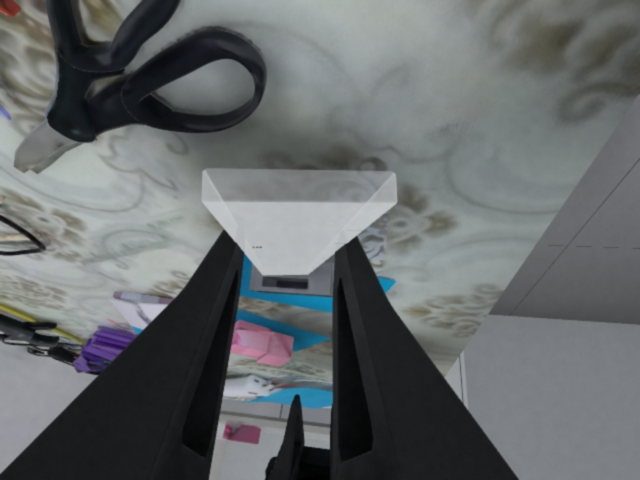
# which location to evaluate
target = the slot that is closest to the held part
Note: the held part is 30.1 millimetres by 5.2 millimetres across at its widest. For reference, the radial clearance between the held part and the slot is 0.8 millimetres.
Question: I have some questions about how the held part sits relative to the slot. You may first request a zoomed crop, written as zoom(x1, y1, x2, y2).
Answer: zoom(160, 140, 380, 360)
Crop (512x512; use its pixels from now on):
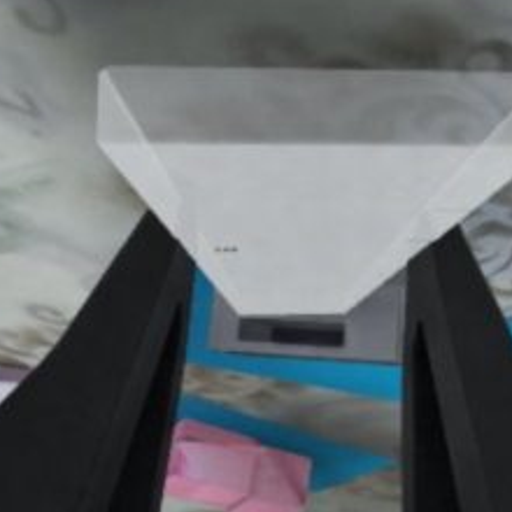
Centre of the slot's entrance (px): (290, 332)
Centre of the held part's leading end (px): (292, 305)
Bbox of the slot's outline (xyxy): [237, 317, 345, 347]
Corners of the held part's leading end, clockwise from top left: (238, 296), (345, 295), (345, 313), (238, 315)
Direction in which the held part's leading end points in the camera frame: [-0.10, 0.15, 0.98]
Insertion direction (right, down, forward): [0.18, 0.19, 0.97]
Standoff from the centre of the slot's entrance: 5.2 mm
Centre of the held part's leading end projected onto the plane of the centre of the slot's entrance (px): (296, 307)
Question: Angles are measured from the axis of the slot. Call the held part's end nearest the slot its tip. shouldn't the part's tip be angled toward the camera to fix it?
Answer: yes
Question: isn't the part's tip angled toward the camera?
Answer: no
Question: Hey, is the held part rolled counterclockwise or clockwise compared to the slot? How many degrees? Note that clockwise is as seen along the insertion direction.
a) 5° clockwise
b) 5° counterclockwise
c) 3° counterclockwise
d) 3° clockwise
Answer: b
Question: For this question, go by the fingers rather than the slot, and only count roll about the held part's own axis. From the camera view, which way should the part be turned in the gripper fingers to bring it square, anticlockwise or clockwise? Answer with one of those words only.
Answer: clockwise
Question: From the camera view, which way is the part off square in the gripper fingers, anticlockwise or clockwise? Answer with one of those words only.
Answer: anticlockwise
